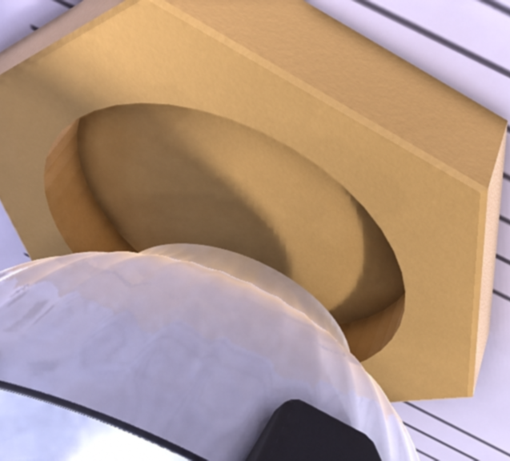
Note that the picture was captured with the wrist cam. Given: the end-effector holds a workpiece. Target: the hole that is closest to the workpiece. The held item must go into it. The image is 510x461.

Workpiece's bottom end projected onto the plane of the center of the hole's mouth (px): (249, 293)
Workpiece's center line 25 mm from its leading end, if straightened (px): (181, 432)
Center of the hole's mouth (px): (216, 256)
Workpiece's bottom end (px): (229, 333)
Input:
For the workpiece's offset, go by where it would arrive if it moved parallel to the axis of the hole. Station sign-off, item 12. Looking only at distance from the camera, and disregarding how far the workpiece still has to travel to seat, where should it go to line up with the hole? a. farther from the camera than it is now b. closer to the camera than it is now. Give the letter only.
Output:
b
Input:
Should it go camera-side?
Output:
Yes.
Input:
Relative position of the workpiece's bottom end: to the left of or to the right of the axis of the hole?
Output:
Right
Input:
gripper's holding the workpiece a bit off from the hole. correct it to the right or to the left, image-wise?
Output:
to the left
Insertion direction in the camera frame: [0.35, -0.71, 0.60]
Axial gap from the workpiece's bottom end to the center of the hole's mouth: 11.3 mm
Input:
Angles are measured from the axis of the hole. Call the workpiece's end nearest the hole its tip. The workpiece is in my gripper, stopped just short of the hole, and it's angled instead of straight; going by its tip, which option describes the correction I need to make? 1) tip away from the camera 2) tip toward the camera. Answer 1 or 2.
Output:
2
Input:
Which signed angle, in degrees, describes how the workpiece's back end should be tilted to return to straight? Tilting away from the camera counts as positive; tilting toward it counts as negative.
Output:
+3.2°
